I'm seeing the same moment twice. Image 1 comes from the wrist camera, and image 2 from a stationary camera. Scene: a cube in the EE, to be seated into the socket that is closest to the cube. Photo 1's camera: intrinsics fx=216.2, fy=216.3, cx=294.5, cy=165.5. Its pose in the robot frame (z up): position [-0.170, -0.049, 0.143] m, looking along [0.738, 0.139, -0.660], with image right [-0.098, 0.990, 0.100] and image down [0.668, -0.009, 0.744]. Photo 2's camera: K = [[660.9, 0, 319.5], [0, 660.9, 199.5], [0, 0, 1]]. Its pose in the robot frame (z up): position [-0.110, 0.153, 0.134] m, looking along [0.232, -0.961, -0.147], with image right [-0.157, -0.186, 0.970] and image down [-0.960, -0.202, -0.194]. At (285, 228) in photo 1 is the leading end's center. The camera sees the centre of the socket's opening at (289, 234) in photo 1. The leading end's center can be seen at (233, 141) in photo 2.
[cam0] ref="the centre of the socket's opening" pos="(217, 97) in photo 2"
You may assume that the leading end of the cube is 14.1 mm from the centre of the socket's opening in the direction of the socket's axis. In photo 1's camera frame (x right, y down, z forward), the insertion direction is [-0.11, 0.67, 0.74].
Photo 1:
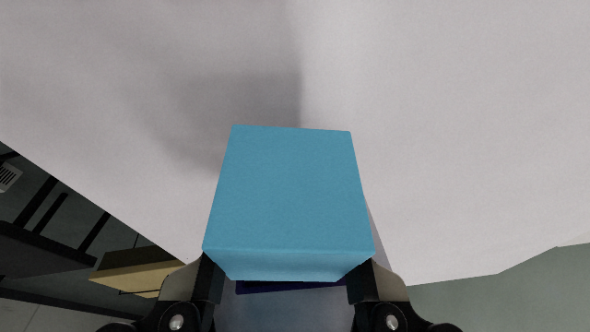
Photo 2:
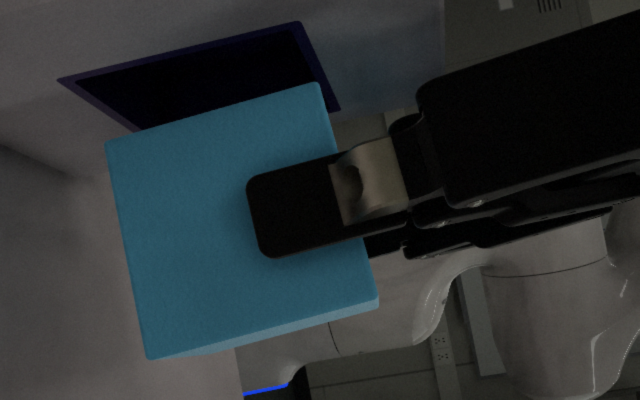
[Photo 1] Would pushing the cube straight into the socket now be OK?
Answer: Not yet. Swing the cube's back end 6° away from the camera, pivoting on its leading end. Roll it 5° counterclockwise, as seen from its back end. Move the cube 3.2 mm right and 3.0 mm away from the camera. Then push it straight in.
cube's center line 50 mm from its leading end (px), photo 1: (290, 188)
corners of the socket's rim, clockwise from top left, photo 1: (246, 198), (323, 196), (342, 279), (241, 287)
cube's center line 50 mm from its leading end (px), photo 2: (271, 297)
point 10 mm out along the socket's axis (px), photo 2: (221, 126)
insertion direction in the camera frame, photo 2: [-0.16, -0.96, 0.24]
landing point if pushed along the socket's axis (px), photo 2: (227, 100)
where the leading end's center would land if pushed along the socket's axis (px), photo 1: (284, 237)
